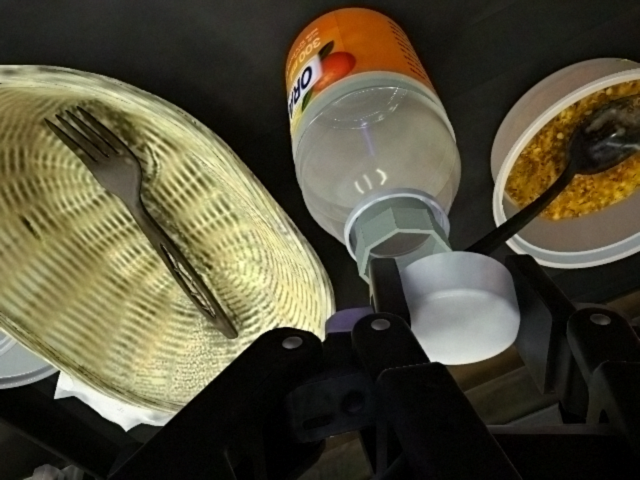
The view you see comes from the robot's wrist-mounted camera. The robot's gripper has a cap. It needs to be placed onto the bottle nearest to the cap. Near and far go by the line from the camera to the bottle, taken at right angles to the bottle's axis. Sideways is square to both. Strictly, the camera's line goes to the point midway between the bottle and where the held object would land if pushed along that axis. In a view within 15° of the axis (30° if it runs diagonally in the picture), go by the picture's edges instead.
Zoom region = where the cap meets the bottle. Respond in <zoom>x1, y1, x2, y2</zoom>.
<zoom>340, 140, 580, 380</zoom>
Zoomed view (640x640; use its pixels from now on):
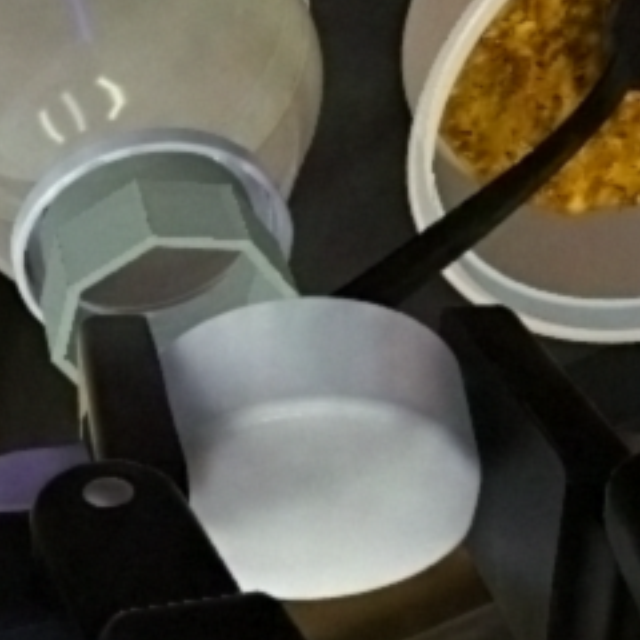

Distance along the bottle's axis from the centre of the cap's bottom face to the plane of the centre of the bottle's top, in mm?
15.1 mm

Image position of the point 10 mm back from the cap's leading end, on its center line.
(306, 481)

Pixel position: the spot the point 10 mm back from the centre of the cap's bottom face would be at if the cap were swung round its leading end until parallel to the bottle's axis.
(323, 474)

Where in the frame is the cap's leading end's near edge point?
(262, 299)

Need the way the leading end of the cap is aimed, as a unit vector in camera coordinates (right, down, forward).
[0.06, -0.72, 0.69]

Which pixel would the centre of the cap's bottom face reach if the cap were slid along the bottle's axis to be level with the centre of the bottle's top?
(260, 310)

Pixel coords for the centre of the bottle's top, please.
(176, 330)

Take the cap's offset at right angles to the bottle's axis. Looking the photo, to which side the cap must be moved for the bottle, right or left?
Left

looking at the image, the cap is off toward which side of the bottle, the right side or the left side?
the right side

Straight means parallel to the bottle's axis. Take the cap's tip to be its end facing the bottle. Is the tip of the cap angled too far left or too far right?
Too far right

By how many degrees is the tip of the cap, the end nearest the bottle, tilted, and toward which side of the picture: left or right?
11° to the right

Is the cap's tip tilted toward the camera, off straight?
Yes.

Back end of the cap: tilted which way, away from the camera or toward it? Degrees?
Away from the camera, 3°

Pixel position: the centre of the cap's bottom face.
(296, 404)
